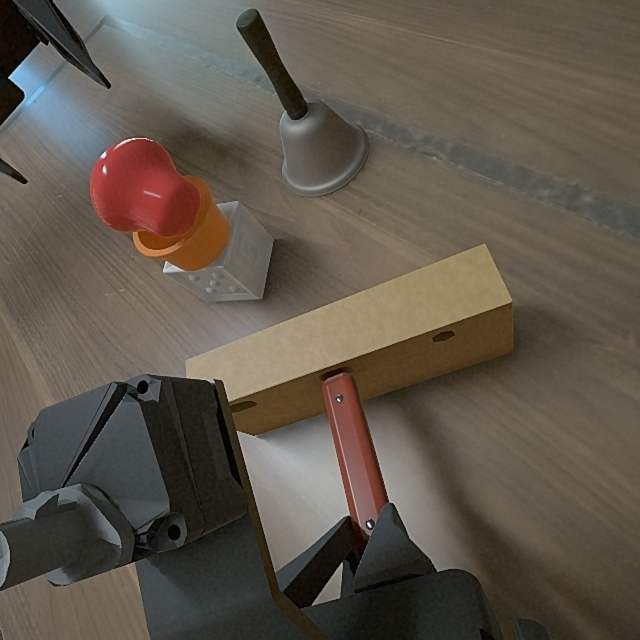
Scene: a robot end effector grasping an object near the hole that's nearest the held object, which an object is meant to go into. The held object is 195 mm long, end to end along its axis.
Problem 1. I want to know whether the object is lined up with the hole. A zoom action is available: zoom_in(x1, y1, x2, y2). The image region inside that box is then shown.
zoom_in(240, 330, 420, 510)
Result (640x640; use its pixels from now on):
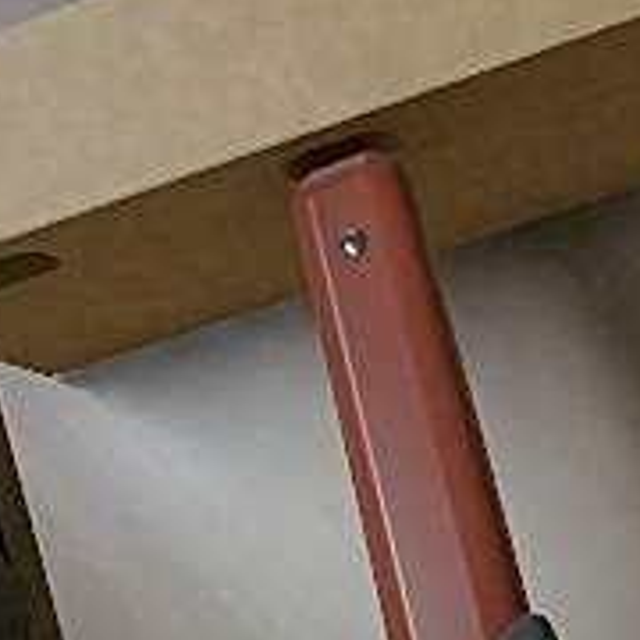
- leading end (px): (345, 168)
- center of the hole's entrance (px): (340, 155)
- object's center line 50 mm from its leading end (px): (433, 521)
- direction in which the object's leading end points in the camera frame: [-0.20, -0.80, 0.57]
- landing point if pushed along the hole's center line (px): (340, 145)
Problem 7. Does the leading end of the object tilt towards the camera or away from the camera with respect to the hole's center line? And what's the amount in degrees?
away, 6°
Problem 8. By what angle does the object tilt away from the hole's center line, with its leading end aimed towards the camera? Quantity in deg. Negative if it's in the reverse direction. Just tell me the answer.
-6
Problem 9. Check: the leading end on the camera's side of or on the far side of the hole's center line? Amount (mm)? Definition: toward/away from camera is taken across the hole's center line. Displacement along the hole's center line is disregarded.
camera's side, 4 mm
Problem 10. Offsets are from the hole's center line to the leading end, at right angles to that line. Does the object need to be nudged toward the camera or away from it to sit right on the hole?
Away from it
